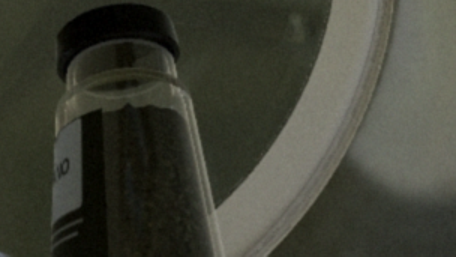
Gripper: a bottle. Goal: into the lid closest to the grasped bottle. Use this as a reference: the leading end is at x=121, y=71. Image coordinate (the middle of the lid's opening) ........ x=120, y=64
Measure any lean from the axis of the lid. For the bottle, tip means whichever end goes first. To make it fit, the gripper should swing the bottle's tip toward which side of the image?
Left

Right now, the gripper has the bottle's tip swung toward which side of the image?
Right

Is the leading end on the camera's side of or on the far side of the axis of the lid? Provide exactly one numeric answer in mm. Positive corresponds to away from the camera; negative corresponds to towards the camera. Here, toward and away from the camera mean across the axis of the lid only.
-2.4

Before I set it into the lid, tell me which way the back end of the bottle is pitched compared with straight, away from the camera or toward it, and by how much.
Toward the camera by 6°

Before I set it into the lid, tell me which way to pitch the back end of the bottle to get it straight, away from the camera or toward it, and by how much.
Away from the camera by 6°
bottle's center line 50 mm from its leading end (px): x=136, y=231
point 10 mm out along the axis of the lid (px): x=124, y=90
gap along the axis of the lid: 3.9 mm
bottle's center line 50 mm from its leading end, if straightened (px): x=146, y=233
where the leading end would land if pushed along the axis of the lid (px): x=120, y=61
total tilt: 7°
